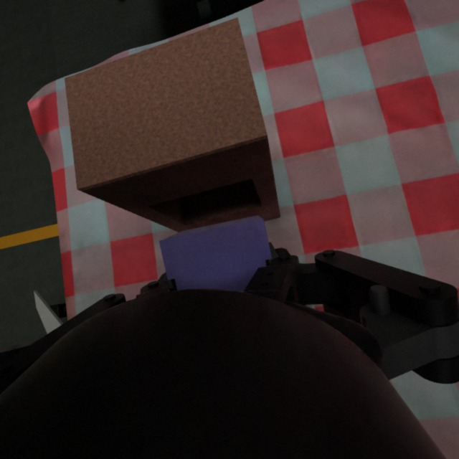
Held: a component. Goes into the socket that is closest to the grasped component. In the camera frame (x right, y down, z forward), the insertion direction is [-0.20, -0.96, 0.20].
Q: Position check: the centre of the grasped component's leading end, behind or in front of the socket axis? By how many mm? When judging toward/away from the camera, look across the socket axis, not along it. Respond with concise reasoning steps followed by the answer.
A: Leading end at (215, 225), socket at (212, 206)
Gap along the axis ≈ 12.4 mm
Pushed straight in, it lands at (211, 204)
Its miss has a component of 2.0 px toward the viewer
Scale that way ≈ 0.5 px/mm
Offset = 2.0 / 0.5 = 4.0 mm
Answer: In front, 4.0 mm
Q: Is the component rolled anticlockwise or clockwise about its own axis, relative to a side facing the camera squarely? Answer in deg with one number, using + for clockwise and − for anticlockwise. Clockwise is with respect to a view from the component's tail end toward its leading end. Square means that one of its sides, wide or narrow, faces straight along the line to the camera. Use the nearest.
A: -6
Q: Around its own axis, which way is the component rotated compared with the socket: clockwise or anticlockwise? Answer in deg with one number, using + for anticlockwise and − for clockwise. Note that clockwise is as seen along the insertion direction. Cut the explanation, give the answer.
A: -5
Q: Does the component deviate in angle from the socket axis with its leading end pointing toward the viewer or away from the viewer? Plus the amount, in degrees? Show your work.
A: If it were straight, the component would be seen about 77° from end-on
It's seen about 92° from end-on
Its tail end leans 92 - 77 = 15° away from the viewer, so its leading end points toward the viewer
Answer: Toward, 15°
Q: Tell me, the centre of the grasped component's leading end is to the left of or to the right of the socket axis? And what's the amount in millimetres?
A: Left, 0.4 mm
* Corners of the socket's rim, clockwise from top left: (147, 206), (252, 178), (262, 206), (184, 225)
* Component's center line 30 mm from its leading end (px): (227, 278)
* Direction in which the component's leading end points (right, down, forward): [-0.21, -0.98, -0.06]
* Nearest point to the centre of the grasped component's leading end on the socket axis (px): (216, 226)
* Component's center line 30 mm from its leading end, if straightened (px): (226, 279)
